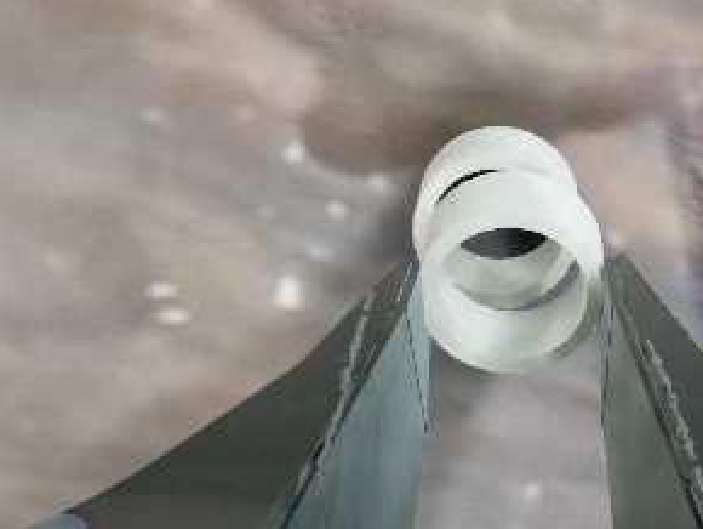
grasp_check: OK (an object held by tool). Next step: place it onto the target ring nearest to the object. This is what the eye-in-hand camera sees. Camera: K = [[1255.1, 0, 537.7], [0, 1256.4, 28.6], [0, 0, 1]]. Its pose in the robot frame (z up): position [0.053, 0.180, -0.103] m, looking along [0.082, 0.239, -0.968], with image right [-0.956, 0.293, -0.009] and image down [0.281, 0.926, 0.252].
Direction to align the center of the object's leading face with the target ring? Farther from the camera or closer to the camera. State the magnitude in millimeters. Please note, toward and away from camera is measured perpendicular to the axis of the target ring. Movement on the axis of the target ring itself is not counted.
farther, 2 mm
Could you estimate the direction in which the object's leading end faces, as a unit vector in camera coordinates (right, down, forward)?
[0.01, -0.36, 0.93]
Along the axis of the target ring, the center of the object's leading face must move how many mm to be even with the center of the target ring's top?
10 mm
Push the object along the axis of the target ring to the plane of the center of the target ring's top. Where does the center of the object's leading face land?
(514, 217)
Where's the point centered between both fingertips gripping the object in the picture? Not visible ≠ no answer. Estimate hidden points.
(509, 245)
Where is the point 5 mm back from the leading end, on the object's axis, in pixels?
(511, 272)
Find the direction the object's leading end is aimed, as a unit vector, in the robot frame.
[-0.03, -0.11, -0.99]
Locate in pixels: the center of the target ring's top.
(495, 232)
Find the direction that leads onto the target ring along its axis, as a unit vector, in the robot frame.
[0.00, 0.00, -1.00]
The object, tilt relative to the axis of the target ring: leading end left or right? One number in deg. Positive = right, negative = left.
-1
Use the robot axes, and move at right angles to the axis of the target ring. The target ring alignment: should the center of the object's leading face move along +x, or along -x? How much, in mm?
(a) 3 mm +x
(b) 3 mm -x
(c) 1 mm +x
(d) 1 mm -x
a
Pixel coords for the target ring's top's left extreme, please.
(411, 225)
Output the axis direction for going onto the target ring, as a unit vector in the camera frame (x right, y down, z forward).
[0.01, -0.25, 0.97]
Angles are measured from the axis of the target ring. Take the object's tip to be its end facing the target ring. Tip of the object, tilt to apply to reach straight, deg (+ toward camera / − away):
-6°
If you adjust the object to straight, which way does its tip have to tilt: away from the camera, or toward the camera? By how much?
Away from the camera, 6 degrees
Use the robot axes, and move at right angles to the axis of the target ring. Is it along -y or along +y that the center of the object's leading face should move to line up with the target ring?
+y
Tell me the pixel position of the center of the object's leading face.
(512, 249)
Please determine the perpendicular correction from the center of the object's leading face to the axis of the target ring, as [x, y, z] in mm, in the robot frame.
[2.9, 1.3, 0.0]
